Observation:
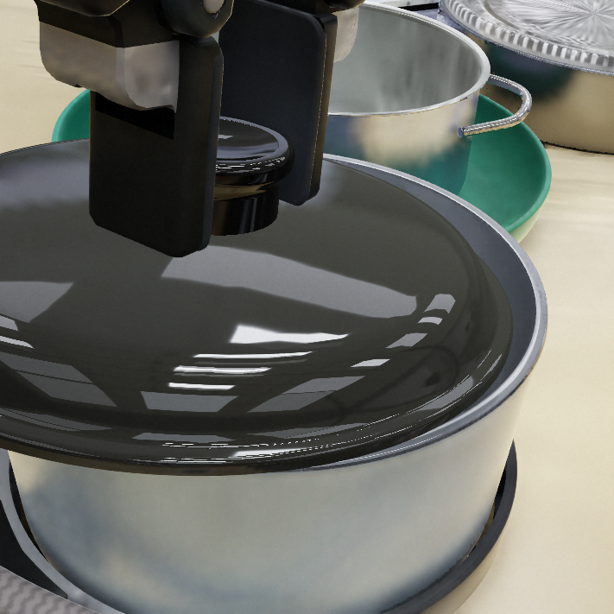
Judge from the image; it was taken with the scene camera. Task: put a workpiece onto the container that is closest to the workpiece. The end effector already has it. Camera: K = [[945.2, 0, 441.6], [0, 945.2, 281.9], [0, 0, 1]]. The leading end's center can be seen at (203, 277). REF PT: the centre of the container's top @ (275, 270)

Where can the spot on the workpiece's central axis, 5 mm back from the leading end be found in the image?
(205, 254)
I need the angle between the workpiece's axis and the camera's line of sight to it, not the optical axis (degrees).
63
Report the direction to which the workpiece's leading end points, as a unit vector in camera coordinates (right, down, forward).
[-0.16, 0.89, 0.43]
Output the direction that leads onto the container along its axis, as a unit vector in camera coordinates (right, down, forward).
[-0.12, 0.83, 0.54]
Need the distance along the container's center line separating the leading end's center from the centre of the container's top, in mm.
12.1
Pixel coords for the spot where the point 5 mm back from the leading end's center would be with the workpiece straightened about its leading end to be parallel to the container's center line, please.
(203, 256)
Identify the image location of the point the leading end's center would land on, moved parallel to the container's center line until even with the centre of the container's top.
(204, 327)
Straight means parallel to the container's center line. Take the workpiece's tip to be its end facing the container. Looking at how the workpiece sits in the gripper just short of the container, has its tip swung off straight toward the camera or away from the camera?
Its tip has swung 7° toward the camera.
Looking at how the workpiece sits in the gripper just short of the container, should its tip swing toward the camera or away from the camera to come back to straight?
Its tip should swing 7° away from the camera.
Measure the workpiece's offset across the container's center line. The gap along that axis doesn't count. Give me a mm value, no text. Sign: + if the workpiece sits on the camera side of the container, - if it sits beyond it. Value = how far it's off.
21.6
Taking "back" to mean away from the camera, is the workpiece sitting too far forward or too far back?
too far forward
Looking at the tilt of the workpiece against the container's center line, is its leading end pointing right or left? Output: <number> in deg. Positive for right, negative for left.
-4
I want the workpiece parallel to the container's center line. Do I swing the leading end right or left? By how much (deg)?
4° right
